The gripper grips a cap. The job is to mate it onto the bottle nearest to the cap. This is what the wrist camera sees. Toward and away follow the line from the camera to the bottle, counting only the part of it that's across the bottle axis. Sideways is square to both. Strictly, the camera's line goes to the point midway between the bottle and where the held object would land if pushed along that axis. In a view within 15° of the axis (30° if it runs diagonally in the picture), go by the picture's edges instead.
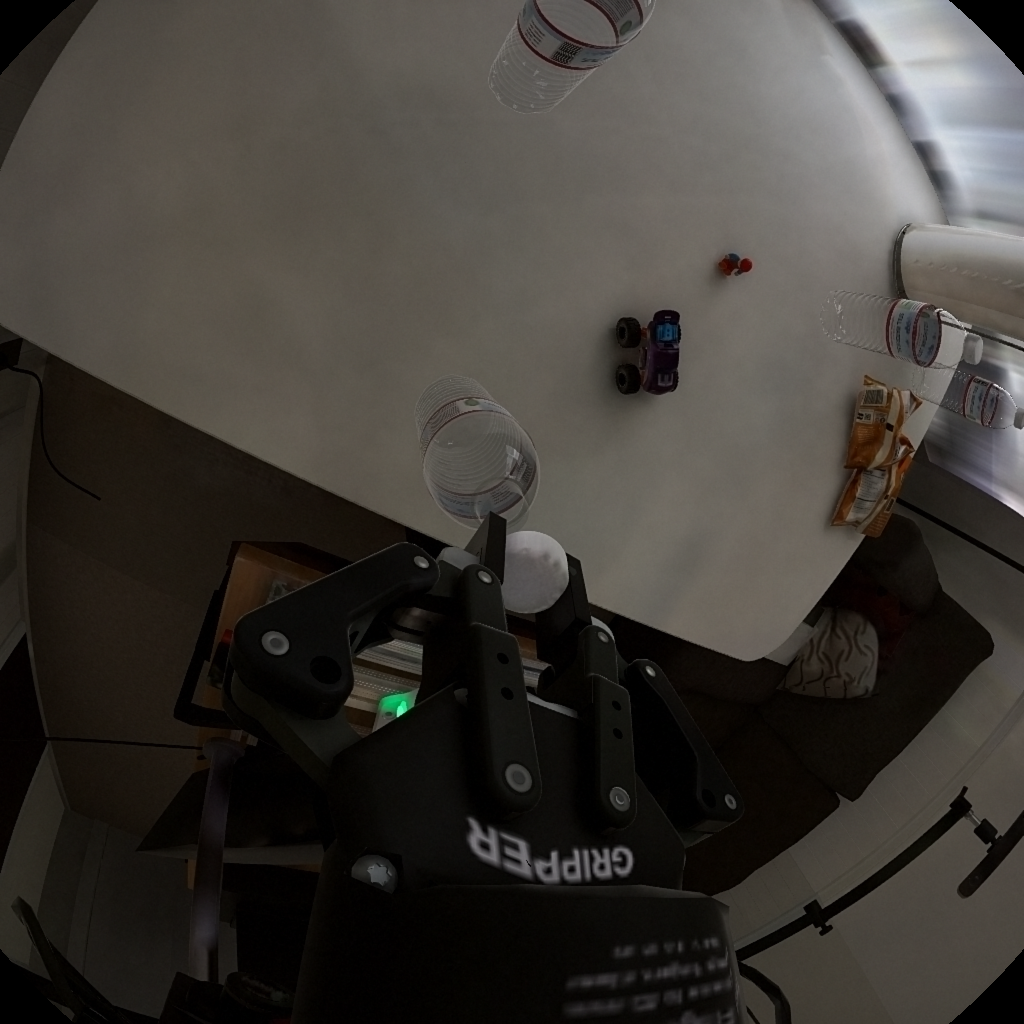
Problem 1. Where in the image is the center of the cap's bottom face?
(527, 564)
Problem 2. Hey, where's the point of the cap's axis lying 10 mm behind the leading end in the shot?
(527, 581)
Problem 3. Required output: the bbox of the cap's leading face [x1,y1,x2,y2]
[487, 530, 566, 596]
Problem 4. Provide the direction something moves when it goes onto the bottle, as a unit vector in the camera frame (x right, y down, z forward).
[-0.24, -0.45, 0.86]
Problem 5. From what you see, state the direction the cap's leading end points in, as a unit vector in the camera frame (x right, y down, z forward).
[0.01, -0.46, 0.89]
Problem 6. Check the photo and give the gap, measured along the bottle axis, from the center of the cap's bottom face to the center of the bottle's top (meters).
0.046
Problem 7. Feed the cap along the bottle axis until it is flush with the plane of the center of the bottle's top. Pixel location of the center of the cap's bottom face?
(498, 507)
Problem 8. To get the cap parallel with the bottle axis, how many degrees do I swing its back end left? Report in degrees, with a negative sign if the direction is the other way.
-14
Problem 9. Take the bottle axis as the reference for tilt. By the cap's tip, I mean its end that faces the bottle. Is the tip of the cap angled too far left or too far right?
Too far right
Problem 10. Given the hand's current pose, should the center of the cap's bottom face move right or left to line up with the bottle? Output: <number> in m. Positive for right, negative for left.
+0.001
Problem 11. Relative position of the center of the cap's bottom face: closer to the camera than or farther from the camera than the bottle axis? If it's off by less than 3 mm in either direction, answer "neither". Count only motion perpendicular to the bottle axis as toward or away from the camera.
Closer
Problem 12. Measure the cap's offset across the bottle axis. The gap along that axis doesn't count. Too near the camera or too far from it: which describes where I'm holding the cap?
Too near the camera.
